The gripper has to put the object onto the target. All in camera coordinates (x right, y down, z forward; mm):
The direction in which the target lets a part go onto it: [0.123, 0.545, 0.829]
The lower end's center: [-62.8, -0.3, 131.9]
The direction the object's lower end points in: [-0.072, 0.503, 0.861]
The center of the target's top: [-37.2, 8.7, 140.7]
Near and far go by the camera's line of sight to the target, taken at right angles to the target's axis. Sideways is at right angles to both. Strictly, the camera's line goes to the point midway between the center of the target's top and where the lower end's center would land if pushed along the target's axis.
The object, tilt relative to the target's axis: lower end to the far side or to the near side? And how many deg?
9.7° to the far side
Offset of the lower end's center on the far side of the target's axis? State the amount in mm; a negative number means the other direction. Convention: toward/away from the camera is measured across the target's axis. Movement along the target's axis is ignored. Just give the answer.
18.0
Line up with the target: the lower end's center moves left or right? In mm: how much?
16.1 mm right
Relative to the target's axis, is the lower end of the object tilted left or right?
Left
